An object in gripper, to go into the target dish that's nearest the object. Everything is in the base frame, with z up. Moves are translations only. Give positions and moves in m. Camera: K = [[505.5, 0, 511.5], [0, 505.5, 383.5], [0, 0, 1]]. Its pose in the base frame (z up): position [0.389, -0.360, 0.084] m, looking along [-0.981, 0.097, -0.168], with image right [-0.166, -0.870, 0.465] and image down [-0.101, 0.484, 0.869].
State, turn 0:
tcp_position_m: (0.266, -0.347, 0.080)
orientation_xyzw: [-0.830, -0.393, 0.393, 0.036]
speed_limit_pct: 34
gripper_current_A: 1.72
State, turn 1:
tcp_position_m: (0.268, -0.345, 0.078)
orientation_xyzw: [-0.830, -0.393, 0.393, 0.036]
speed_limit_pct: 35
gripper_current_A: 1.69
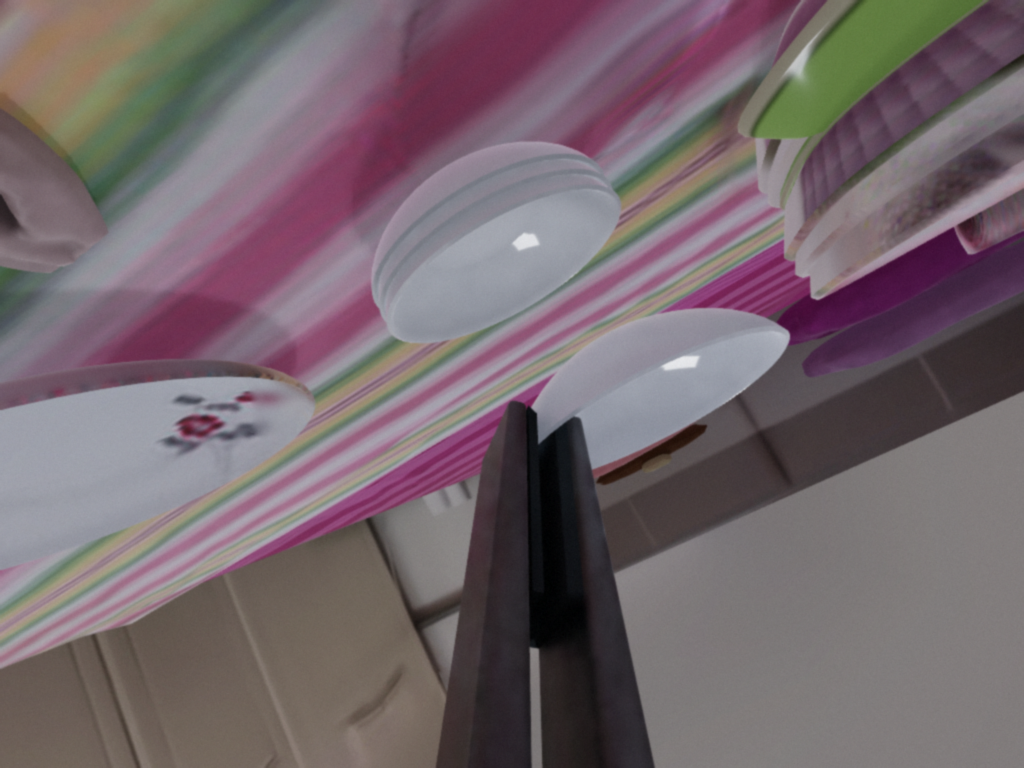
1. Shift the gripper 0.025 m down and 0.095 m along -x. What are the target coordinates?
(0.173, -0.345, 0.053)
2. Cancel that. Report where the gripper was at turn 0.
(0.266, -0.347, 0.080)
